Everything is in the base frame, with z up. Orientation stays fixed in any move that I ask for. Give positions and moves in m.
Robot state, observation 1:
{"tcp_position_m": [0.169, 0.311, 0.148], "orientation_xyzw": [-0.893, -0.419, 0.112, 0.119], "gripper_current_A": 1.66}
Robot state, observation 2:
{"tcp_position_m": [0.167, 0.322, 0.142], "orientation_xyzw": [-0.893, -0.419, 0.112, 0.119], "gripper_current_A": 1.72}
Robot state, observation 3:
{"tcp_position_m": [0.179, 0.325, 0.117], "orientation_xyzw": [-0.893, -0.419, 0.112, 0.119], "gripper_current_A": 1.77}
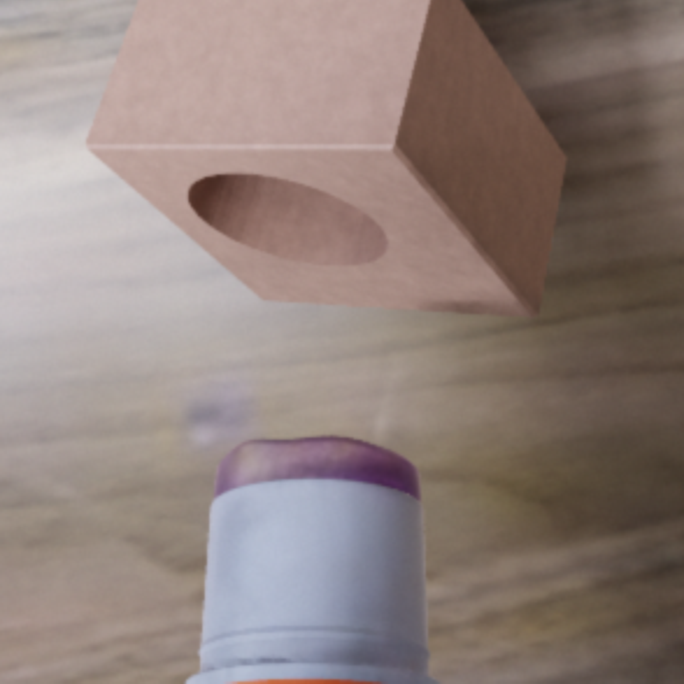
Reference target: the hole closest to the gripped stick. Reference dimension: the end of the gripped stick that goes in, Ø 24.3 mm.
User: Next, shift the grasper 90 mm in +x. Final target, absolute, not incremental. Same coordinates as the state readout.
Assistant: [0.269, 0.325, 0.117]
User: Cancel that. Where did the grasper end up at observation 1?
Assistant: [0.169, 0.311, 0.148]
